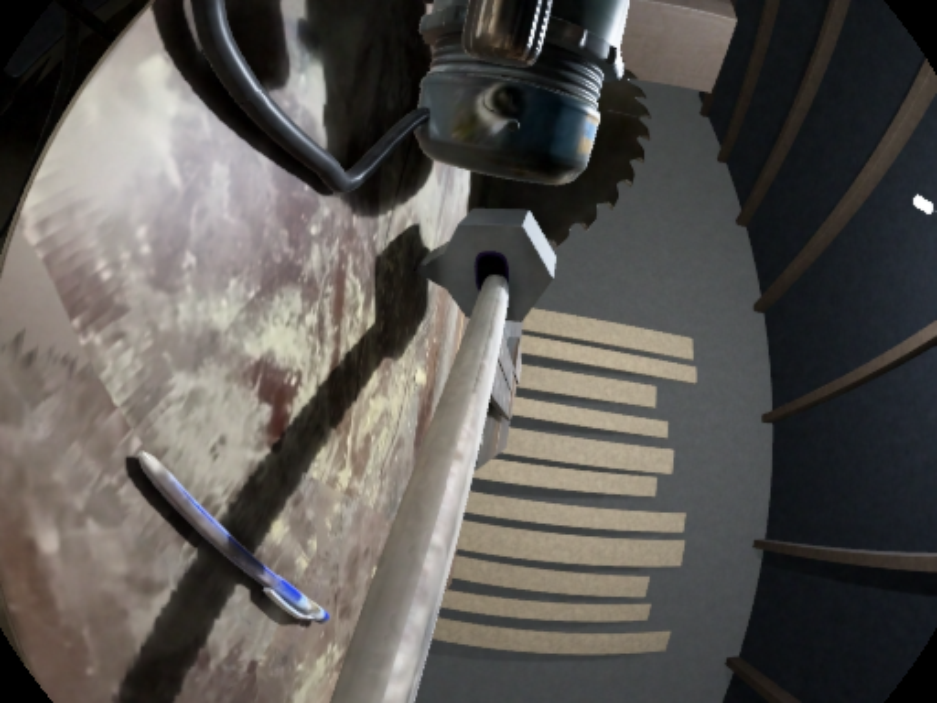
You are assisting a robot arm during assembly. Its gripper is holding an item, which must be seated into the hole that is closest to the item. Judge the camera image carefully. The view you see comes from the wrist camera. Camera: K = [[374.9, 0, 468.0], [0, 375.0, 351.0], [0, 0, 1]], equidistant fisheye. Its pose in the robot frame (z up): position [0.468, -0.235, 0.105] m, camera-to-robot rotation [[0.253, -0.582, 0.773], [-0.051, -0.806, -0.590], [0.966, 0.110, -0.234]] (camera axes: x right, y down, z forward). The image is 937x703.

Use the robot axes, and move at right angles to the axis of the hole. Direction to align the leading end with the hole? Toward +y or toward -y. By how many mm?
+y, 11.3 mm
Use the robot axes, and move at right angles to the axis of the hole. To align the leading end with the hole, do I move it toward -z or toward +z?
-z
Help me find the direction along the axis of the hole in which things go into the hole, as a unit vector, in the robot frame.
[1.00, 0.00, 0.00]
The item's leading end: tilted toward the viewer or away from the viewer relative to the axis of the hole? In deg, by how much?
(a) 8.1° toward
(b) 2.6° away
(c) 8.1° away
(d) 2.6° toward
b
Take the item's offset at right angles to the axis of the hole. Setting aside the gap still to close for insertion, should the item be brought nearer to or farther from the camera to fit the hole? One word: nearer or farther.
nearer
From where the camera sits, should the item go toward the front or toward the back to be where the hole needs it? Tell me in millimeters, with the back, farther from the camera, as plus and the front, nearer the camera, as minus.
-9.1 mm
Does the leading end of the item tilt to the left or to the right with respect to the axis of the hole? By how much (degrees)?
Left, 3.2°
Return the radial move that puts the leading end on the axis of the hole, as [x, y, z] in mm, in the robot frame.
[0.0, 11.3, -3.3]
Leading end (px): (496, 291)
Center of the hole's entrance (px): (491, 274)
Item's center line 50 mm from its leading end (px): (485, 331)
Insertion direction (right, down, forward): [0.25, -0.58, 0.77]
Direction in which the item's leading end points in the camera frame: [0.19, -0.57, 0.80]
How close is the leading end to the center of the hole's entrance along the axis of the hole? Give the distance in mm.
Unclear at this size: probably 0 to 6 mm. A closer look would help.
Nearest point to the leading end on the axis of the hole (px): (491, 276)
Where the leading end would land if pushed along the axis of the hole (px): (496, 290)
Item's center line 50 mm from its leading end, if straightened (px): (479, 332)
